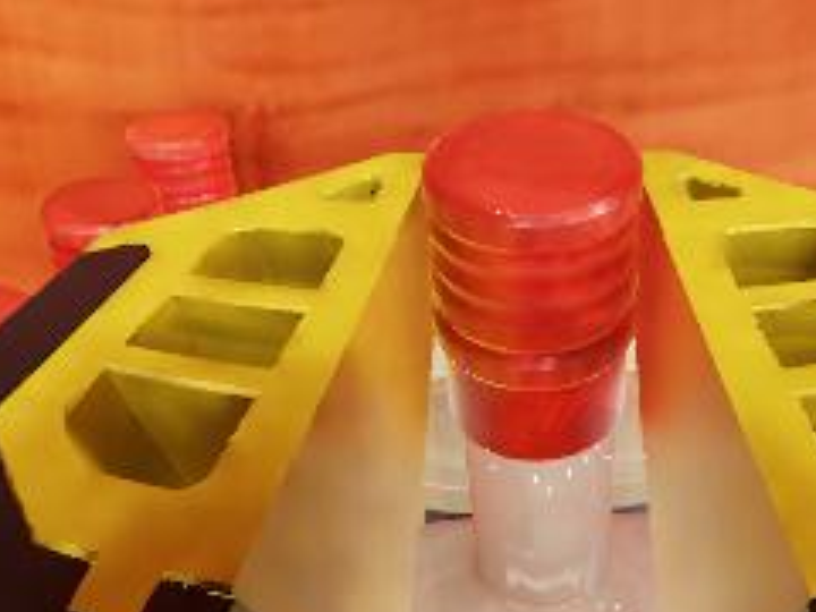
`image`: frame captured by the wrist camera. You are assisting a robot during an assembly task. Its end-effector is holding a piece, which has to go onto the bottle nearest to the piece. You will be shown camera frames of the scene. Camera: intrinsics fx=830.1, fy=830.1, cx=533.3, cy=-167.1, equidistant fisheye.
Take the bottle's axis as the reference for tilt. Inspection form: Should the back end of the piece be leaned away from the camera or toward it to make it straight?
The back end should be leaned 7° away from the camera.
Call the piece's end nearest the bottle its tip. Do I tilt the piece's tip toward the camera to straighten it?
Yes.
